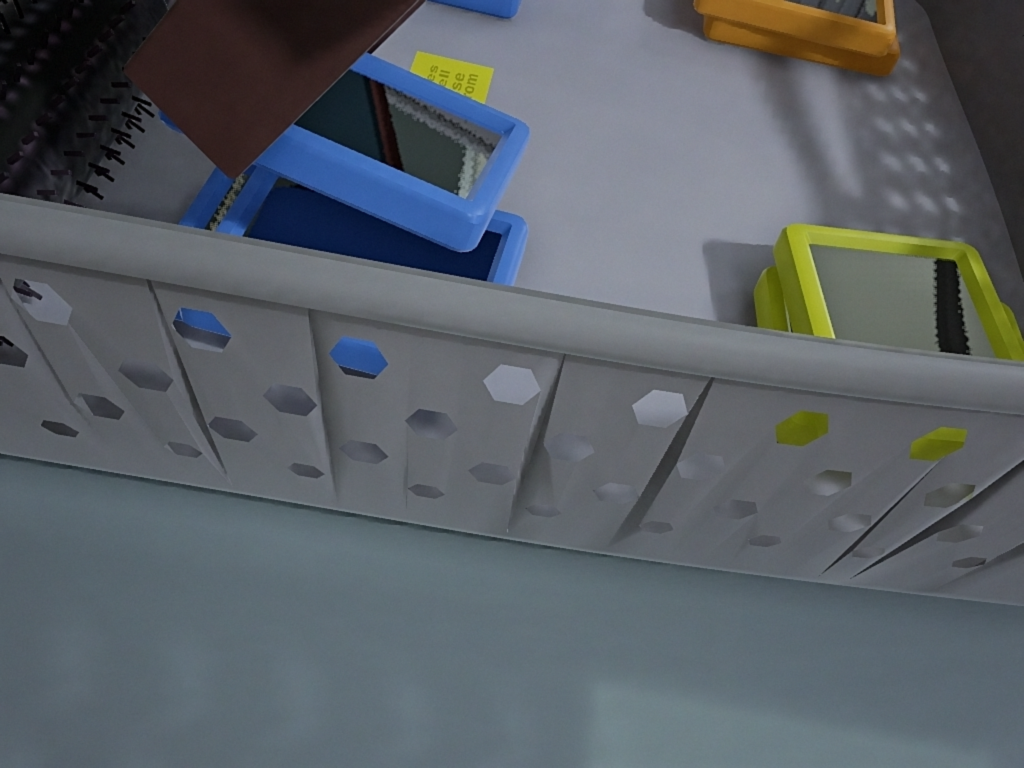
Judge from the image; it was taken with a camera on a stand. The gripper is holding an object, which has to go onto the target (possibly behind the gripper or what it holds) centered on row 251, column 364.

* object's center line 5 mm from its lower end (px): (363, 115)
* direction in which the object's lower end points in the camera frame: [-0.34, 0.73, 0.60]
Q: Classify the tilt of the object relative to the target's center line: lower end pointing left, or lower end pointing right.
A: left
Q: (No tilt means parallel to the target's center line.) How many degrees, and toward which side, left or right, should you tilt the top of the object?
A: 13 degrees, left
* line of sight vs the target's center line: 47°
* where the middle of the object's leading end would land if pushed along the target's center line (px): (355, 211)
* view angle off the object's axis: 63°
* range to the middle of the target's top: 17.1 cm
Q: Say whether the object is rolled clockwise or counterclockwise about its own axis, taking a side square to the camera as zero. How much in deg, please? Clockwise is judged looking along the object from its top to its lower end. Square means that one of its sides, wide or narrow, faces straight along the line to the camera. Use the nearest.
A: clockwise, 13°
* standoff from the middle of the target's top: 1.53 cm
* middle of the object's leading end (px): (356, 142)
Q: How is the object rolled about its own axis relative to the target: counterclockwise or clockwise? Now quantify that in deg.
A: clockwise, 2°
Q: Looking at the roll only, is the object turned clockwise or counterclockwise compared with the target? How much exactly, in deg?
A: clockwise, 2°
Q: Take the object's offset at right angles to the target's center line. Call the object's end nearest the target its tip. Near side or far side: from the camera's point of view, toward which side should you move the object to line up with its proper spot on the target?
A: Near side
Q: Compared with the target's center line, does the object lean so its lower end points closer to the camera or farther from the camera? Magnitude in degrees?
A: closer, 9°
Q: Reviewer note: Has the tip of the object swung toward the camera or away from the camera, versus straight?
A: The tip has swung 9° toward the camera.
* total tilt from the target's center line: 16°
